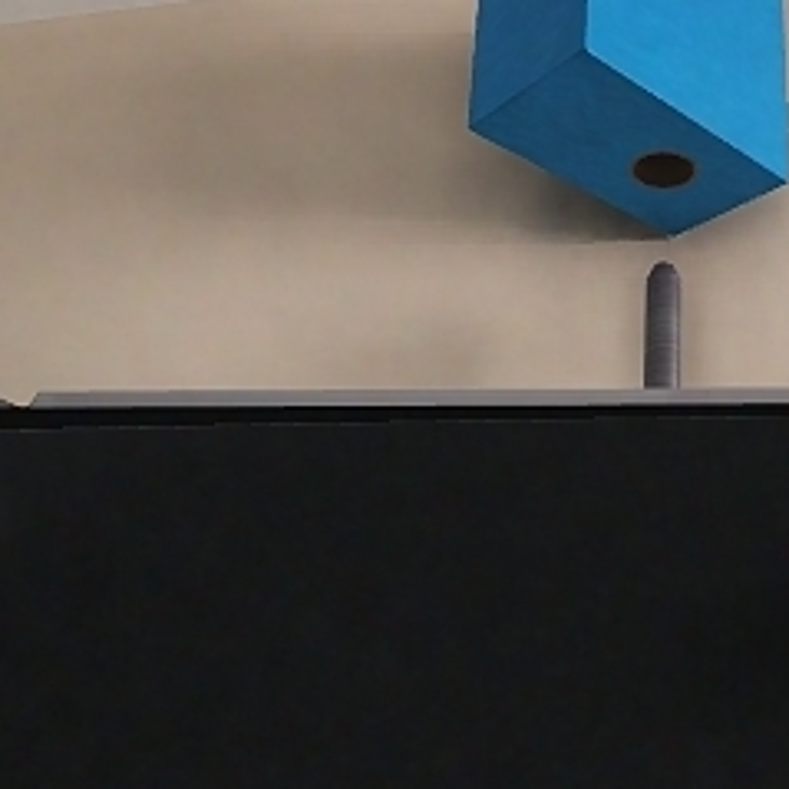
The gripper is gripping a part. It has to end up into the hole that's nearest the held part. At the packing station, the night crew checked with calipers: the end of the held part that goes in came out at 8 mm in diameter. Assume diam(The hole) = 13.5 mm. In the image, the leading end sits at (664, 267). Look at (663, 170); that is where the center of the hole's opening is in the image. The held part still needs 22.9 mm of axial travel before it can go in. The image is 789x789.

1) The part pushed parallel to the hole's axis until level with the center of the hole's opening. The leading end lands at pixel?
(664, 177)

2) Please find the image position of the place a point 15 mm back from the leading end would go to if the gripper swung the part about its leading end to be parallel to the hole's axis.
(663, 329)

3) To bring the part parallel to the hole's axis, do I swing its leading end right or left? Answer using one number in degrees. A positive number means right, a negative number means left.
0

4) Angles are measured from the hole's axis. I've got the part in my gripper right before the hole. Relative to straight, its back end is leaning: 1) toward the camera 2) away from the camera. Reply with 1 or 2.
1

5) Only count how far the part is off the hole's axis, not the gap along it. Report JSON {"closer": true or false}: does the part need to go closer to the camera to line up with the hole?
{"closer": true}

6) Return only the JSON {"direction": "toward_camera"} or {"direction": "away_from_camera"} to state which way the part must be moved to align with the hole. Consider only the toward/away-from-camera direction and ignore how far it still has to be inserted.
{"direction": "toward_camera"}
